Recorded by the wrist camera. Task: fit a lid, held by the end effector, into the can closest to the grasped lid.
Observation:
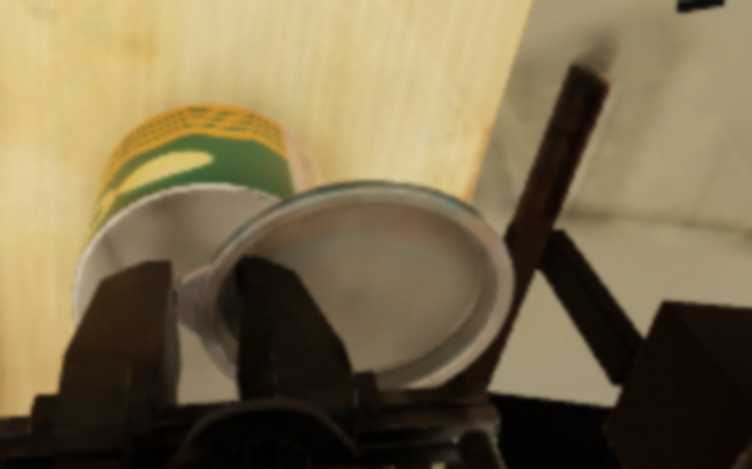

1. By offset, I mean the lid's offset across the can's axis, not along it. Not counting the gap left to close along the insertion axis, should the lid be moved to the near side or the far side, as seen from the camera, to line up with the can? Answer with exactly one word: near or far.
far

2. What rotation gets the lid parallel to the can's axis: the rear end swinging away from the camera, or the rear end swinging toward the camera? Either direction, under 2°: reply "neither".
Toward

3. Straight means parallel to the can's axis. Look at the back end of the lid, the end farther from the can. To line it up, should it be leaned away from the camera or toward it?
Toward it

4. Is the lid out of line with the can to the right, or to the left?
right

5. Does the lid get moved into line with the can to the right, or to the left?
left
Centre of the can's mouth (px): [212, 310]
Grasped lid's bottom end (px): [350, 286]
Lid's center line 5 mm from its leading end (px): [353, 302]
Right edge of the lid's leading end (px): [484, 270]
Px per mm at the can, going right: 4.3
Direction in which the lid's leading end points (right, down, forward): [-0.08, -0.73, 0.68]
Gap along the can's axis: 11 mm
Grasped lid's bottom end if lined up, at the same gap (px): [212, 336]
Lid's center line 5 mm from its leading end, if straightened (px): [353, 298]
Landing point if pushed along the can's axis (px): [344, 261]
